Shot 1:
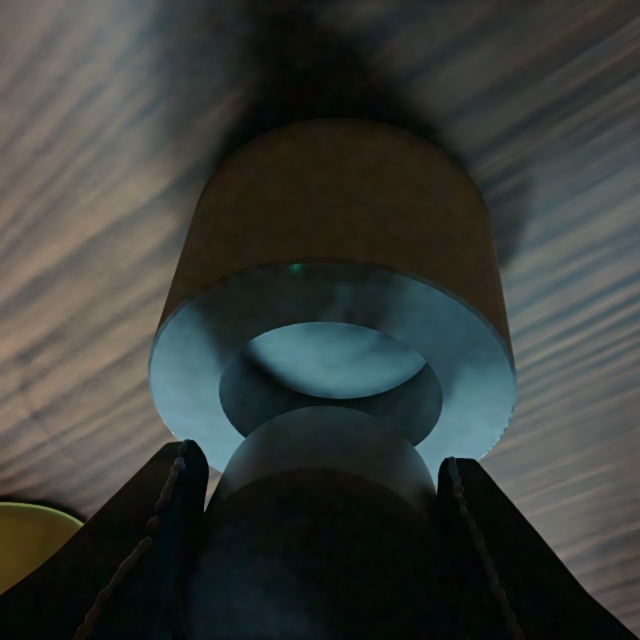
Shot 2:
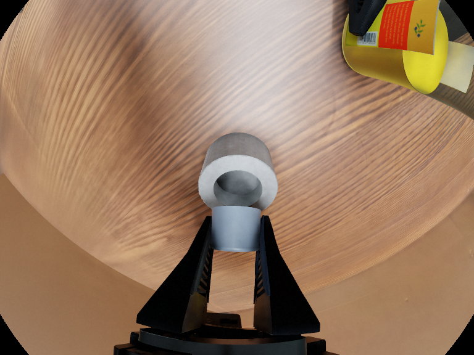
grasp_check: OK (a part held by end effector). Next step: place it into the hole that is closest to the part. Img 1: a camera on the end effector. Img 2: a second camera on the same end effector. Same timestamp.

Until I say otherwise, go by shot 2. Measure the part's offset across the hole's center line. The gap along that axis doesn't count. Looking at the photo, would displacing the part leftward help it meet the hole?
No

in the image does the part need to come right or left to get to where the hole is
right

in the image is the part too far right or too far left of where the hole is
too far left

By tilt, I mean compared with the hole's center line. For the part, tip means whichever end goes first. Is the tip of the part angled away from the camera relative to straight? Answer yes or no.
no

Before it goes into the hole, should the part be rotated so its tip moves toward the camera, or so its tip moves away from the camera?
It should be rotated so its tip moves away from the camera.

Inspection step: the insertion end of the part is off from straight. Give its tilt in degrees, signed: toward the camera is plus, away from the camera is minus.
35°
